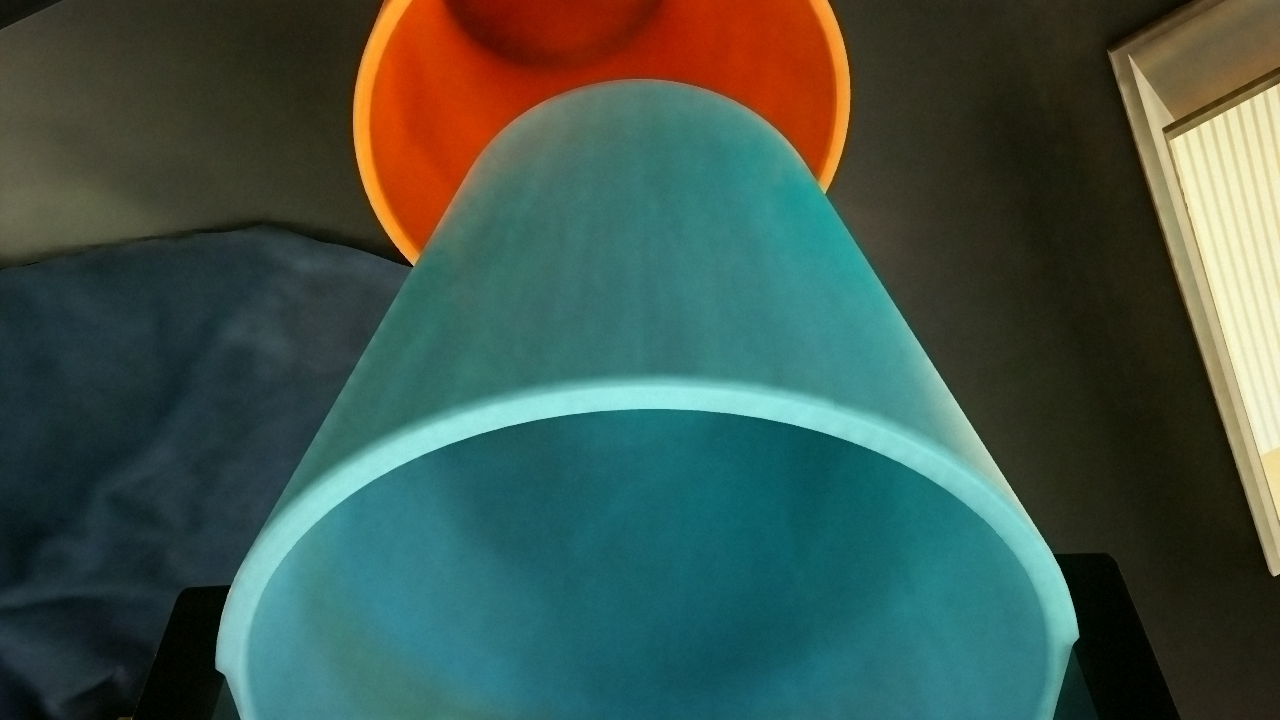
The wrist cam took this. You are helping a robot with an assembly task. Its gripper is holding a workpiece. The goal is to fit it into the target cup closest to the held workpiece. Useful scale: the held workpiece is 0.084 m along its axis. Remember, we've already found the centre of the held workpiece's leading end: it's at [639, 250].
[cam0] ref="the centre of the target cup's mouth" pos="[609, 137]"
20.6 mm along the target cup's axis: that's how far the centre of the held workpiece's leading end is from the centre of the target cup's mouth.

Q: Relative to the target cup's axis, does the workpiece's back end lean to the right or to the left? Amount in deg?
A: left, 8°
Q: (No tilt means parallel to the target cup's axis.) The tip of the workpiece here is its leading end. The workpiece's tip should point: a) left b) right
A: a
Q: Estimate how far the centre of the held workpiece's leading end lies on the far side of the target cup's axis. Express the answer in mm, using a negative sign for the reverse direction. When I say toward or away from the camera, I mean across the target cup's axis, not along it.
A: +7.8
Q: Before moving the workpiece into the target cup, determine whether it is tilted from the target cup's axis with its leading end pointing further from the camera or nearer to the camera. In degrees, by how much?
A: further, 5°
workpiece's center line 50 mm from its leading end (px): [642, 475]
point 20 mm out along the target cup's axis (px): [629, 204]
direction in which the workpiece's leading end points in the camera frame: [-0.01, -0.59, 0.81]
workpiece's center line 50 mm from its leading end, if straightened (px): [707, 489]
